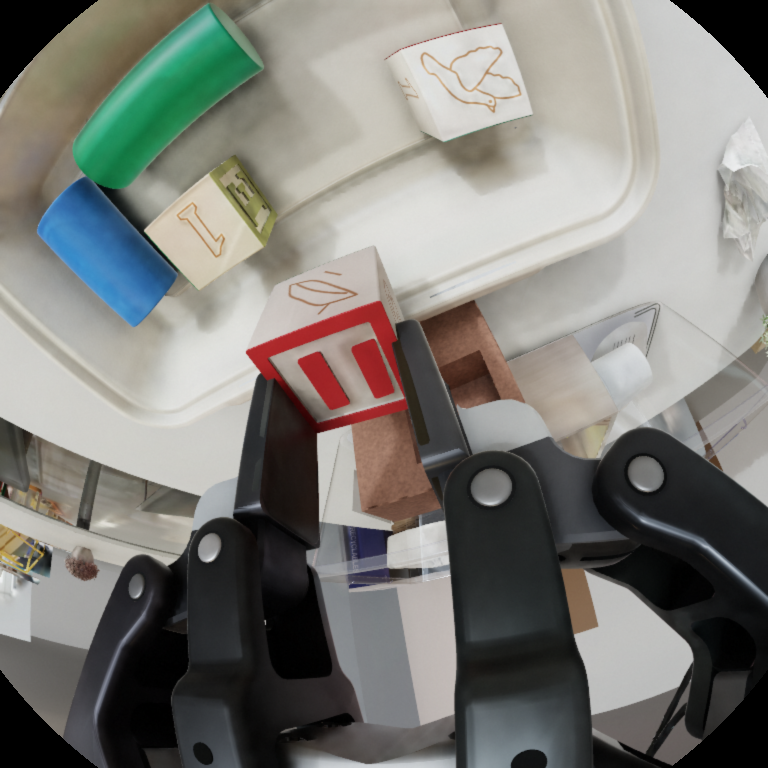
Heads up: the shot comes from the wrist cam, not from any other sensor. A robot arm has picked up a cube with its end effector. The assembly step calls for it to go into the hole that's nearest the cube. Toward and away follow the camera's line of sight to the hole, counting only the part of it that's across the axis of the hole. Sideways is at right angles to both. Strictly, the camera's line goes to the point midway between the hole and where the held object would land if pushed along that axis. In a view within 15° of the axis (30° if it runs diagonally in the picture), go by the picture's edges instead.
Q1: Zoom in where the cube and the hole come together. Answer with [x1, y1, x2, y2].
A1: [240, 180, 640, 580]
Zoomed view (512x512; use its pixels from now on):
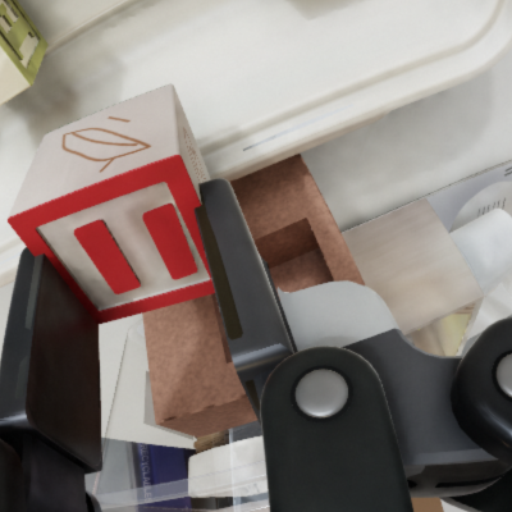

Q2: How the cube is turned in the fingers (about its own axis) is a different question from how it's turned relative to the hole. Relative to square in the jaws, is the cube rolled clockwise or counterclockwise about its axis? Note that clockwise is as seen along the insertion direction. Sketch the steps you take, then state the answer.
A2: Across its leading end, its midline runs from (97,274) to (224,235)
Square in the fingers, that would run from (97,277) to (224,231)
So it's rolled about 5° clockwise
Answer: Clockwise

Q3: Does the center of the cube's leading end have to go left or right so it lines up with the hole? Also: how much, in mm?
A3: Right, 15.5 mm

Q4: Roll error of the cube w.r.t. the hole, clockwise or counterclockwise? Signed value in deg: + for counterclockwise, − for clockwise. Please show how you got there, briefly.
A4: Across its leading end, its midline runs from (97,274) to (224,235)
Matched to the hole, that would run from (97,275) to (224,234)
So it's rolled about 1° clockwise
Answer: -1

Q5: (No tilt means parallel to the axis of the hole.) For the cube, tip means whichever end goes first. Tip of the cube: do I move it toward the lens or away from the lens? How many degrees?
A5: Away from the lens, 6°
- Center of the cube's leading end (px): (158,255)
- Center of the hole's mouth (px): (269,286)
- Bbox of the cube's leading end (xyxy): [91, 194, 235, 326]
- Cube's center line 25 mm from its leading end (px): (107,162)
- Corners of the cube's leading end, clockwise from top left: (103,231), (216,194), (235,287), (91,326)
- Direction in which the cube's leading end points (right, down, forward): [0.33, 0.67, 0.67]
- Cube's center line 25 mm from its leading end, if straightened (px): (86,185)
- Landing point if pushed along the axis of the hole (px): (226,320)
